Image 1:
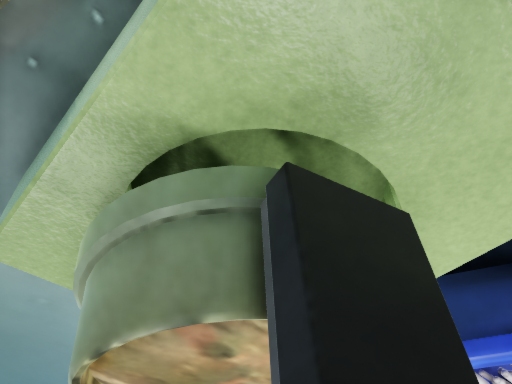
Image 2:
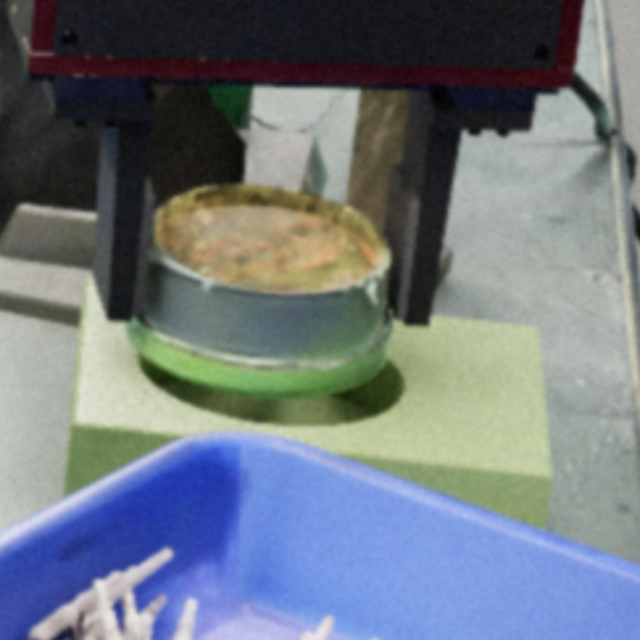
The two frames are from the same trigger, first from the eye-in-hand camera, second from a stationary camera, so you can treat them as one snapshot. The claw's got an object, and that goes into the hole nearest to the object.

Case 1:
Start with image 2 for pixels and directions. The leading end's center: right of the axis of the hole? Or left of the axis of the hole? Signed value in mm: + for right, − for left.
-5
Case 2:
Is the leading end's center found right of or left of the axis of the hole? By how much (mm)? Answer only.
5 mm left
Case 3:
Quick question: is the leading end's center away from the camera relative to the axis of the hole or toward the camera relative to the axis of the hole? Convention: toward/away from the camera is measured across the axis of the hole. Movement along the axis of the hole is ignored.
away
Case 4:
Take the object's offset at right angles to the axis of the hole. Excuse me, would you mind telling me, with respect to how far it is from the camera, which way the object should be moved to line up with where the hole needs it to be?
Nearer the camera
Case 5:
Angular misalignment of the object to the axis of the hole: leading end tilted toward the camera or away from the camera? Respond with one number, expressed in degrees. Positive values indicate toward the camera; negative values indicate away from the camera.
-5
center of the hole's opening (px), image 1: [259, 243]
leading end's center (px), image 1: [232, 266]
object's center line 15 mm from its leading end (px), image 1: [235, 321]
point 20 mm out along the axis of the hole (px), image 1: [260, 309]
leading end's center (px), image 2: [257, 338]
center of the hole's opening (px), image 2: [271, 370]
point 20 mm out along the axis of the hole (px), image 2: [280, 304]
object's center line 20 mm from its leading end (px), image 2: [264, 274]
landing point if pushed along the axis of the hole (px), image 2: [253, 361]
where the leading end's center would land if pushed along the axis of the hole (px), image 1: [233, 244]
